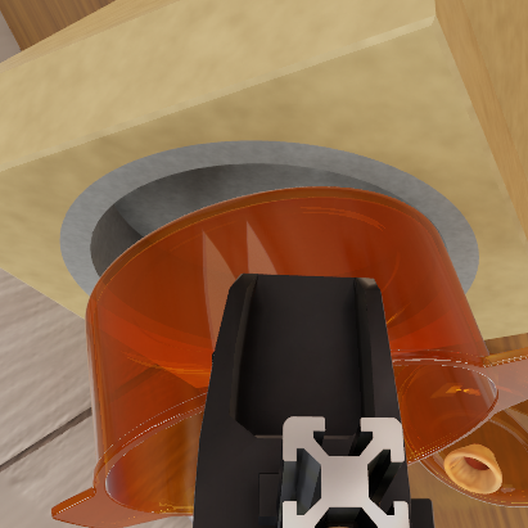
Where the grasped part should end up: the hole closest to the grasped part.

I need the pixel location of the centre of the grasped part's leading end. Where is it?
[267, 290]
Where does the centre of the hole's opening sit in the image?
[271, 274]
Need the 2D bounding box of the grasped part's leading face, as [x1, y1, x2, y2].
[87, 181, 434, 366]
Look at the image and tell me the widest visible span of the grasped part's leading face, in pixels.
355
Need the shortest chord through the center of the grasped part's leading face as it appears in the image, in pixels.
171
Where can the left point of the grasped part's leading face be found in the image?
[90, 320]
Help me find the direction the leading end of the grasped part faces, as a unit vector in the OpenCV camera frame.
[-0.24, -0.87, 0.44]
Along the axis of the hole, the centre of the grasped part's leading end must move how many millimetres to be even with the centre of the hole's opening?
11.2 mm
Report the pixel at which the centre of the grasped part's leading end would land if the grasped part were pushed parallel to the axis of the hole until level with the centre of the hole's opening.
[270, 248]
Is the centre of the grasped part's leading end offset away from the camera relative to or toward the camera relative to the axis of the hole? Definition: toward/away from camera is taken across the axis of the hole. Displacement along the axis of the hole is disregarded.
toward
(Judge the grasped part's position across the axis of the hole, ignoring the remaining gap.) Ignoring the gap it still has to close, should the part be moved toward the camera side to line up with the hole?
No
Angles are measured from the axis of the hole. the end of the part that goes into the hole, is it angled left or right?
left
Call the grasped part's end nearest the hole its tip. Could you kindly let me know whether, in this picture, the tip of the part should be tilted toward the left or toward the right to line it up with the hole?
The tip should be tilted toward the right.
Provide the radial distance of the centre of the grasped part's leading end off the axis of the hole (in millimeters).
12.2
